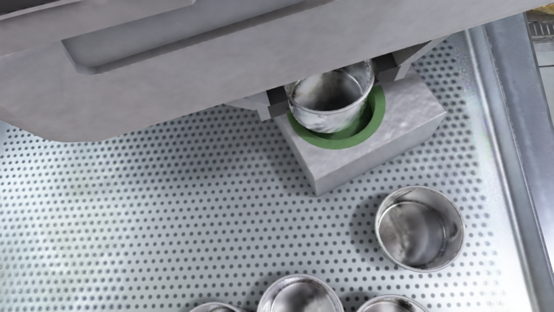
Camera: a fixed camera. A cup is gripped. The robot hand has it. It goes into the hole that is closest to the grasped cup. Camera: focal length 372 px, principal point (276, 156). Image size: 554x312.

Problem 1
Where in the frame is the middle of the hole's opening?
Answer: (334, 103)
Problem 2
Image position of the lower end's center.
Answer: (327, 100)
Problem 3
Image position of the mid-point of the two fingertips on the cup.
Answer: (326, 88)
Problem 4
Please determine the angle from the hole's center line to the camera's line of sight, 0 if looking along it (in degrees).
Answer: 27°
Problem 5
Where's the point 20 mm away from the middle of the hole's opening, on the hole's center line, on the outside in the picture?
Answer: (335, 83)
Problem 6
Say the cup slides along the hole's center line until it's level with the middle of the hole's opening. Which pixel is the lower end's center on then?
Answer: (327, 105)
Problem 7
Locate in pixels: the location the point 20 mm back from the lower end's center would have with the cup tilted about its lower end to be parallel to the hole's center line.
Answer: (327, 79)
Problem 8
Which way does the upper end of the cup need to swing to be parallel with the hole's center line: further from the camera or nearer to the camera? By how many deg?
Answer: Nearer, 4°
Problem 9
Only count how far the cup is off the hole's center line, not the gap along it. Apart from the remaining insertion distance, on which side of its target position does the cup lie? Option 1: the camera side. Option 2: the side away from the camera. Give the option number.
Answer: 1
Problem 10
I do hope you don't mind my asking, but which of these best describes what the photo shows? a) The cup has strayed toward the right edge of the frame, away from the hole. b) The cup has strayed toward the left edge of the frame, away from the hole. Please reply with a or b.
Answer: b
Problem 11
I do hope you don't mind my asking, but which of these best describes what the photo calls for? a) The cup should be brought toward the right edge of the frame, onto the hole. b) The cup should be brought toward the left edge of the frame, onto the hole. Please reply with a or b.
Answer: a
